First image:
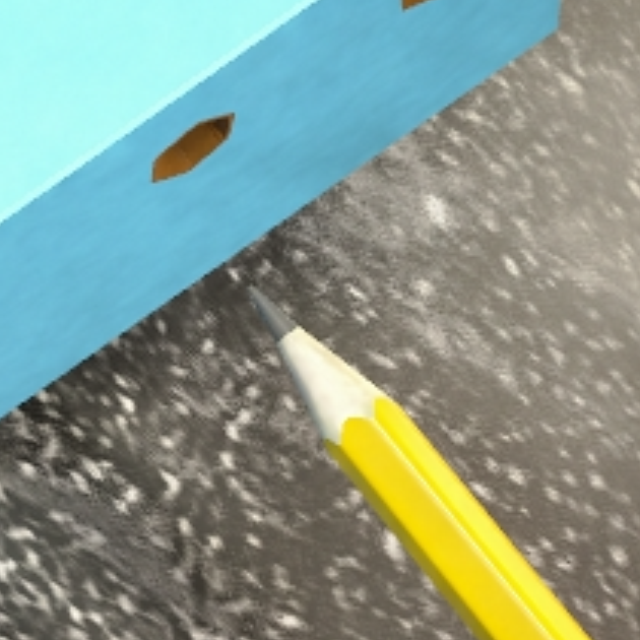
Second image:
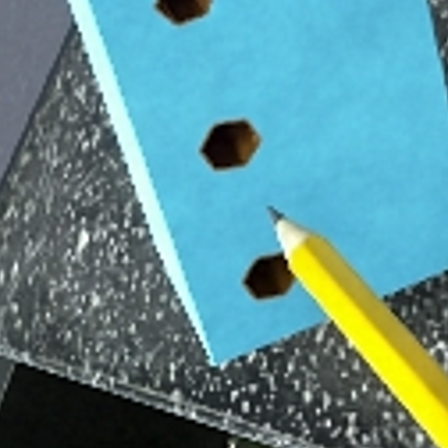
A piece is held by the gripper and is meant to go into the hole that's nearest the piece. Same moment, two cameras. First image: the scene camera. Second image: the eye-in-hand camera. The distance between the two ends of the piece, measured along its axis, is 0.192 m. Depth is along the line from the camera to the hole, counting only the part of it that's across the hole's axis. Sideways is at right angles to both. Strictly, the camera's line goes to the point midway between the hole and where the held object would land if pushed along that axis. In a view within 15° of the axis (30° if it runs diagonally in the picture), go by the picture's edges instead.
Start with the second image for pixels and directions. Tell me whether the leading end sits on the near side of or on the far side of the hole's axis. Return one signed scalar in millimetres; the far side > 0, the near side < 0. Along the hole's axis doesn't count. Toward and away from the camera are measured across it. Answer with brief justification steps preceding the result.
The second image: leading end at (268, 207), hole at (230, 145)
The first image: leading end at (248, 286), hole at (192, 148)
Let g be the gap along the axis, d the offset away from the second image's camera, and s the offset to the right in the second image
s ≈ 0.3 mm
In the second image it looks 10.8 mm out along the axis: 0.59 g + 0.81 d = 10.8
In the first image it looks 12.7 mm out along the axis: 0.94 g + 0.02 d + 0.33 s = 12.7
Solving: g = 13.3 mm, d = 3.6 mm
=> 3.6
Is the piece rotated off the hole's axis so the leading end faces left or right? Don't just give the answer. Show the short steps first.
Leading end at (268, 207)
50 mm back along its center line: (426, 390)
If it were straight, that would be at (389, 417)
The difference has a component of 45.5 px right
At about 7.86 px/mm, that's 45.5 / 7.86 = 5.8 mm
Its tail end leans asin(5.8 / 50) = 7° that way, so its leading end points left
=> Left
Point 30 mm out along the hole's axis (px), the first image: (399, 410)
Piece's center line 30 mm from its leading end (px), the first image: (472, 563)
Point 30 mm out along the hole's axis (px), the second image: (293, 255)
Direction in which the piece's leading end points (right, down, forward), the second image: [-0.52, -0.44, 0.73]
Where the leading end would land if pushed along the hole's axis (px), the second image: (241, 161)
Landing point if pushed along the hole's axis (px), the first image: (161, 174)
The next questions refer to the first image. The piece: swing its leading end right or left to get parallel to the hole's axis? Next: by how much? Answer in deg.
Right, 1°
